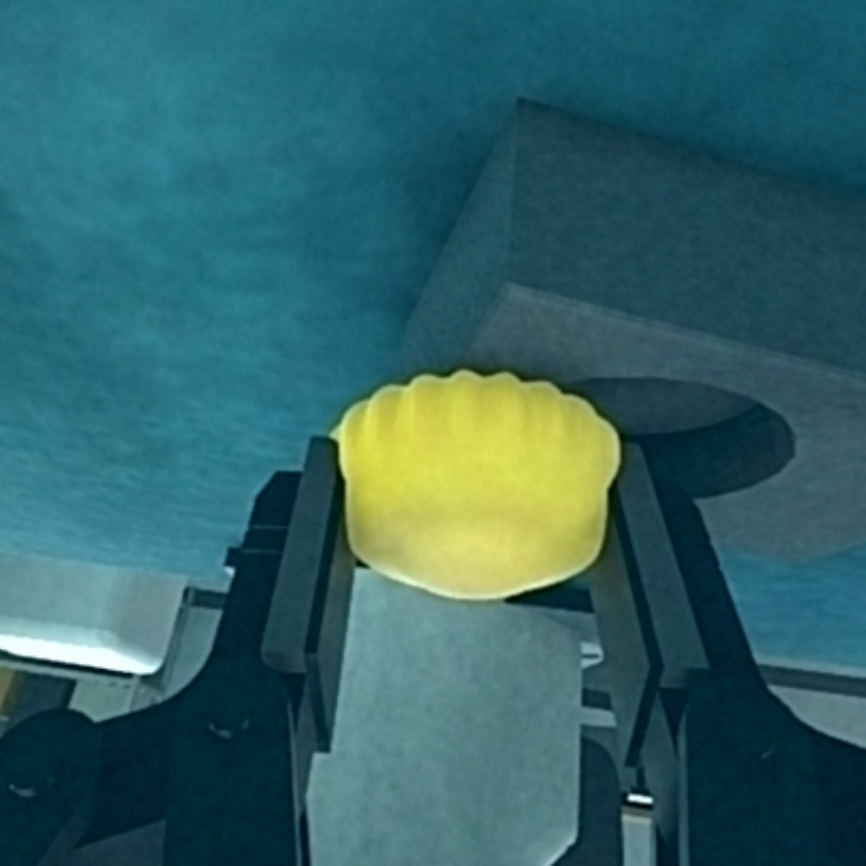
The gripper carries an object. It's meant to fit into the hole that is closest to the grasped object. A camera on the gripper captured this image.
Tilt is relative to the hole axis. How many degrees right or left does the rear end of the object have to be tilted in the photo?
6° left.
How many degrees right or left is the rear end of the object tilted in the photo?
6° right.
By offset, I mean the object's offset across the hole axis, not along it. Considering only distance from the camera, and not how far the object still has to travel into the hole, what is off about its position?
It is too close to the camera
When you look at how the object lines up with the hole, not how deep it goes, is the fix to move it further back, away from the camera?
Yes
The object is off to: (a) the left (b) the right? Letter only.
a
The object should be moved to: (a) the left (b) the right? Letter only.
b
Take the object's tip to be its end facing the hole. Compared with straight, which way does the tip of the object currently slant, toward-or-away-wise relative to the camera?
Away from the camera
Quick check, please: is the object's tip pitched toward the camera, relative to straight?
No
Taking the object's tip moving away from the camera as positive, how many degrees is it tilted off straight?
5°
